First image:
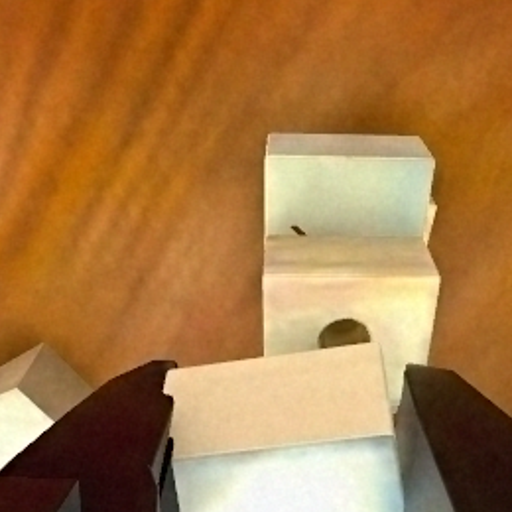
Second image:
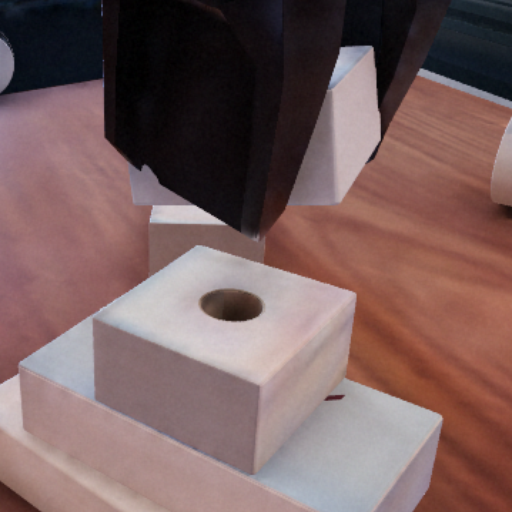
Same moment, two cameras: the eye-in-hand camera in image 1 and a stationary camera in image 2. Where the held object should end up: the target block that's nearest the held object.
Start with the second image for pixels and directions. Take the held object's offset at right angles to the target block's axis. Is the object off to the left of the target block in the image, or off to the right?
It's off to the right.
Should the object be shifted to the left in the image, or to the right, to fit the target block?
It should be shifted to the left.
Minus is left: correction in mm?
-4 mm
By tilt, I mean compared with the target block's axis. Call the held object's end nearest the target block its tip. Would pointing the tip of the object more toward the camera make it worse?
Yes
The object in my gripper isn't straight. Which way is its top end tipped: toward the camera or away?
Away from the camera.
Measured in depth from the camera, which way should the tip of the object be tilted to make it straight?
Away from the camera
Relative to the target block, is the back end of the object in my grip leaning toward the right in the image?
No
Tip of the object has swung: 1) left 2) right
2
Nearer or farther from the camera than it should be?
farther
